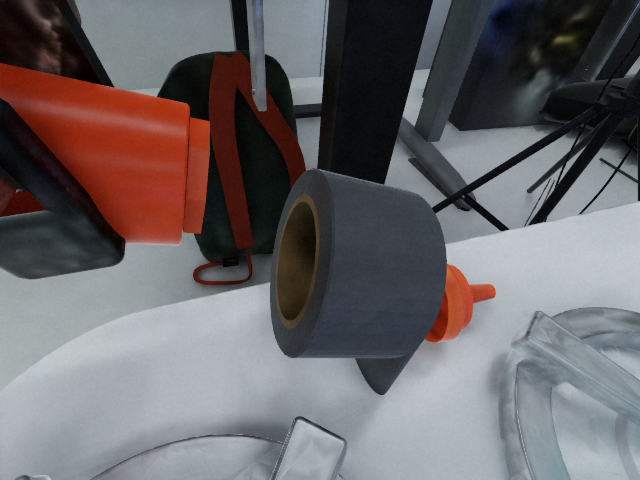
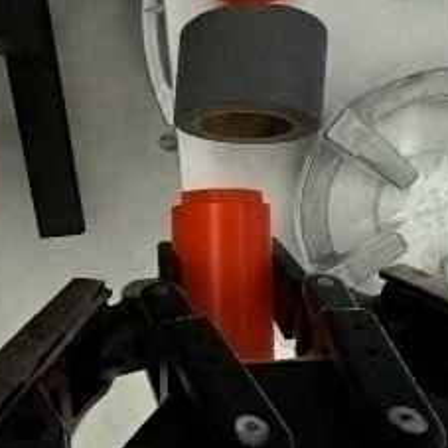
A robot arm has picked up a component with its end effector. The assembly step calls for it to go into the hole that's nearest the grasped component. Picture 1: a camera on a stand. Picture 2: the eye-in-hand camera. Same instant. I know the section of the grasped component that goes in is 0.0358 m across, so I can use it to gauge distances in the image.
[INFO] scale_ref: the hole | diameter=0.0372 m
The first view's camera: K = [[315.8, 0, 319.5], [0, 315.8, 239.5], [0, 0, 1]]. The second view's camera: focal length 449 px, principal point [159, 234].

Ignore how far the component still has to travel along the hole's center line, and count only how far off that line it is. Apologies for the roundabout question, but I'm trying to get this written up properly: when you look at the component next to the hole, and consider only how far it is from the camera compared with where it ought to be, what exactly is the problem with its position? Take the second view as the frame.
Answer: It's too close to the camera

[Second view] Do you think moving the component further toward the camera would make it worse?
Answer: Yes

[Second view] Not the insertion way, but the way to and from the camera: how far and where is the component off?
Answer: 17.9 mm too close to the camera

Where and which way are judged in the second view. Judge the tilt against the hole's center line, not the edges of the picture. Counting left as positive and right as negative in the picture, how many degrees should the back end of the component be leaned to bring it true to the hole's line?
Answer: 4°

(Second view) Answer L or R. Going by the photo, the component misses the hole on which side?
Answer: L

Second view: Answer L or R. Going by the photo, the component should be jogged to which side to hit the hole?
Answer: R

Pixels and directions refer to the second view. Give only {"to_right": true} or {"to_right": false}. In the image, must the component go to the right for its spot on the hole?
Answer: {"to_right": true}
